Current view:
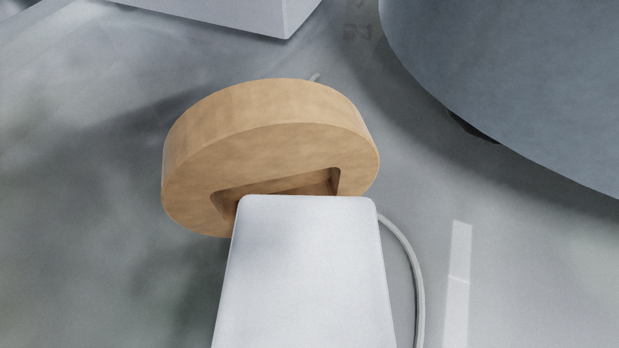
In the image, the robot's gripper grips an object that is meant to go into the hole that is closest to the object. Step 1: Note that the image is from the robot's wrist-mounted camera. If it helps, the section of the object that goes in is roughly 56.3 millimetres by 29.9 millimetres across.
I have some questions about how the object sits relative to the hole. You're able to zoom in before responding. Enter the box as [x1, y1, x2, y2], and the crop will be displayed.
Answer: [160, 18, 490, 348]
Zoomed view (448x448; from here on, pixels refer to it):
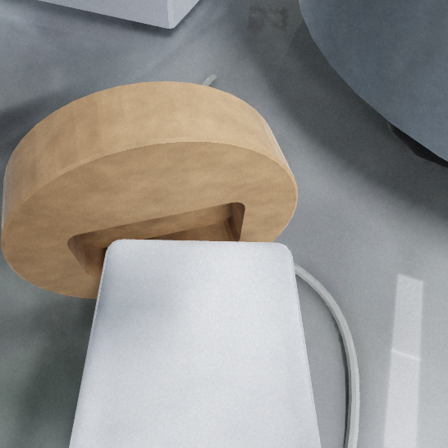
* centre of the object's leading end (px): (199, 258)
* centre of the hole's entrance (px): (162, 242)
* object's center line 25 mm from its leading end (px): (198, 334)
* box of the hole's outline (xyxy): [62, 199, 247, 278]
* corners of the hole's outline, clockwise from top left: (62, 237), (247, 199), (238, 245), (89, 278)
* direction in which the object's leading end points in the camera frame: [0.01, -0.81, 0.59]
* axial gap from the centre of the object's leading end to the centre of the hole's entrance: 11 mm
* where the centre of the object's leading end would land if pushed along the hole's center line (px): (192, 230)

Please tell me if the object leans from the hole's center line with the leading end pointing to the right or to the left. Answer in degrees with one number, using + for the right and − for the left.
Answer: 15

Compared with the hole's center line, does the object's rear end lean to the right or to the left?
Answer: left

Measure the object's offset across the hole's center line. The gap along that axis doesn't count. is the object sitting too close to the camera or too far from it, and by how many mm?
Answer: too close to the camera, 3 mm

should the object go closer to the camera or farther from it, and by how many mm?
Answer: farther from the camera, 3 mm

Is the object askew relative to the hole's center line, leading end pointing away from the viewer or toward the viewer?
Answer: away

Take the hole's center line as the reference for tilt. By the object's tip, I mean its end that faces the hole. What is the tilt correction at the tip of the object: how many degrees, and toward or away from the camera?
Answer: 4° toward the camera

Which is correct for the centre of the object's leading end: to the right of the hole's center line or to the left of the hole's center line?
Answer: right

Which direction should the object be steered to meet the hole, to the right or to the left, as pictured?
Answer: It should be steered to the left.
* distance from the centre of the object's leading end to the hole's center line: 11 mm
